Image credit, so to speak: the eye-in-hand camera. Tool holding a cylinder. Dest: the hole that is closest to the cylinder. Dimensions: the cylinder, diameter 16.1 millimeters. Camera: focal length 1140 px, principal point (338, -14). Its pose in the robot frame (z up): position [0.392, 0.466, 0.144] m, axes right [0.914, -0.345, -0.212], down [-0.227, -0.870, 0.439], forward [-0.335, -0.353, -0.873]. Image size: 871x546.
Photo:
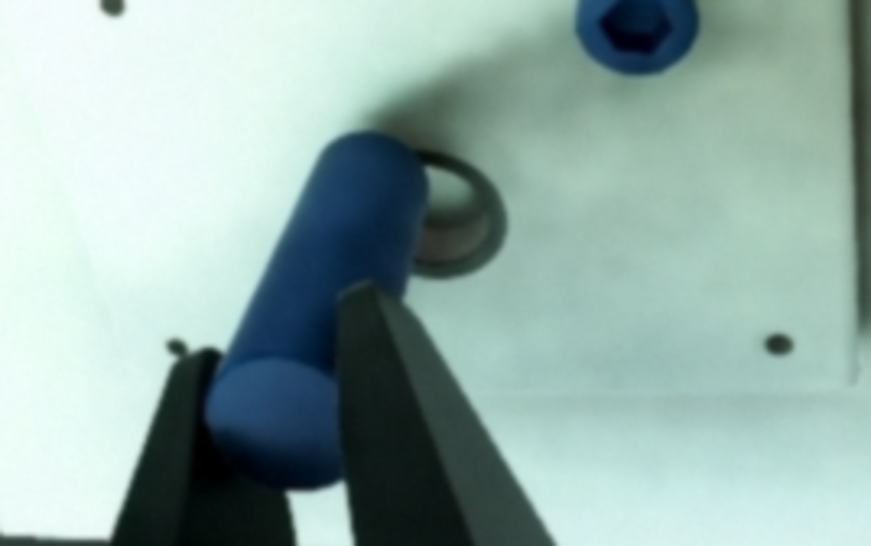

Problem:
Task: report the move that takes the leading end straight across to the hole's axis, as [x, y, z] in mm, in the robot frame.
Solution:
[4.1, -10.1, 0.0]
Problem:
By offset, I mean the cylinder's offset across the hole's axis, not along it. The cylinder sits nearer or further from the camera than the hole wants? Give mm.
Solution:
Nearer, 6.5 mm.
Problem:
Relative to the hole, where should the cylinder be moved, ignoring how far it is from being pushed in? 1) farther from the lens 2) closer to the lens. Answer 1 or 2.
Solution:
1
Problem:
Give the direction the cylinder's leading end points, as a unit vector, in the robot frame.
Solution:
[-0.06, -0.13, -0.99]
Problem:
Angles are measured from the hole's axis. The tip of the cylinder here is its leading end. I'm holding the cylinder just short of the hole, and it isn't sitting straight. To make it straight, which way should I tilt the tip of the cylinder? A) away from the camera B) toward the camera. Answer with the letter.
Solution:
B
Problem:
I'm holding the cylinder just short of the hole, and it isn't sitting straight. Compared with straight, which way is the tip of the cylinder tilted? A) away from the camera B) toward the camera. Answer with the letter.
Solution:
A
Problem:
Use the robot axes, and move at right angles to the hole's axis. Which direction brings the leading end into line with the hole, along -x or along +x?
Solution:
+x
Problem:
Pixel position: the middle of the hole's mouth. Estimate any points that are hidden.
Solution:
(427, 217)
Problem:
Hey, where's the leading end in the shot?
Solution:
(370, 183)
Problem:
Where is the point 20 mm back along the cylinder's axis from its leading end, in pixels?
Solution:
(342, 262)
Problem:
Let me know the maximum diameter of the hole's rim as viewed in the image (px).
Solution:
123
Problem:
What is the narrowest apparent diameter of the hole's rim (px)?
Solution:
97
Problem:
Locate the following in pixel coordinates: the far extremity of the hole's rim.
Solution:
(414, 262)
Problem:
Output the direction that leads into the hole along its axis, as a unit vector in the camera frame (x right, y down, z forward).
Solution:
[0.21, -0.44, 0.87]
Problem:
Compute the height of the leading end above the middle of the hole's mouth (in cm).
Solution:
0.47
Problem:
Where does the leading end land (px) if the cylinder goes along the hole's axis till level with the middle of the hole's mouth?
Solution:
(377, 163)
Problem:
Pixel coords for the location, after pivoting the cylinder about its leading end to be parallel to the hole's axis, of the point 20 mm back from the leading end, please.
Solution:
(339, 281)
